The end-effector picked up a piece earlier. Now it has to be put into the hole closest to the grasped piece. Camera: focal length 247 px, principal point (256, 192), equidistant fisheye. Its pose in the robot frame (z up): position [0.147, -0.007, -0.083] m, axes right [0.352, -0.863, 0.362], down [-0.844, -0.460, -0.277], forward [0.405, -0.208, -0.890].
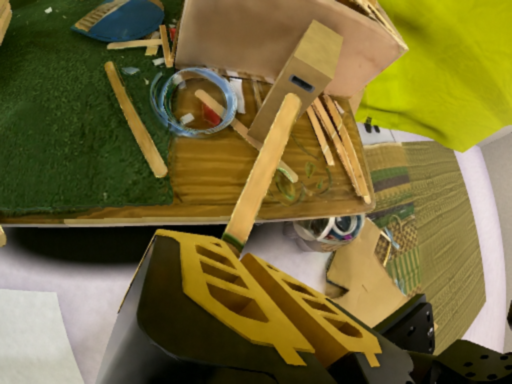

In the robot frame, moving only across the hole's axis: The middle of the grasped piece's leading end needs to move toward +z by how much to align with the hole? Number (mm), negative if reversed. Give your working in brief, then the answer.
Move to the right ≈ 0.4 mm, along [0.00, -0.97, 0.23]
Move away from the viewer ≈ 4.4 mm, along [0.00, -0.23, -0.97]
z: 0.4 × 0.23 + 4.4 × -0.97 = -4.2 mm
So: -4.2
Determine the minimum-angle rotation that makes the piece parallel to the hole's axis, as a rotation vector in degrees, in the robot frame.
[0, 6, -1]
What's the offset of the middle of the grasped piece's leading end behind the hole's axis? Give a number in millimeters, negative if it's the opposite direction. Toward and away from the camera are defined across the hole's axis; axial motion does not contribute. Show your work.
Leading end at (296, 95), hole at (301, 83)
Gap along the axis ≈ 16.3 mm
Pushed straight in, it lands at (303, 78)
Its miss has a component of 5.9 px toward the viewer
Scale that way ≈ 1.35 px/mm
Offset = 5.9 / 1.35 = 4.4 mm
So: -4.4
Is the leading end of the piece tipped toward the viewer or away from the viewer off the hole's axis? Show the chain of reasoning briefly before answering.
Leading end at (296, 95)
50 mm back along its center line: (260, 178)
If it were straight, that would be at (263, 174)
The difference has a component of 6.1 px away from the viewer
At about 1.14 px/mm, that's 6.1 / 1.14 = 5.4 mm
Its tail end leans asin(5.4 / 50) = 6° that way, so its leading end points toward the viewer
So: toward
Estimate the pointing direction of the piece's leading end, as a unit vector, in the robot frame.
[0.99, 0.02, 0.11]
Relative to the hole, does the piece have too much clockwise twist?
Yes.
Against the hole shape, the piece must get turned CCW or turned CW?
CCW
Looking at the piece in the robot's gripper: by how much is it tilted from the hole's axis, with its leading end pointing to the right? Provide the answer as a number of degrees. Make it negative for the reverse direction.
1
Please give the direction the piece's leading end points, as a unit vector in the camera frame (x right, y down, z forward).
[0.37, -0.88, 0.31]
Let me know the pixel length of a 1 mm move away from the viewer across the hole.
1.3
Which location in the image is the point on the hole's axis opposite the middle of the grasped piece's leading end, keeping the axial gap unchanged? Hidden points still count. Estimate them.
(294, 101)
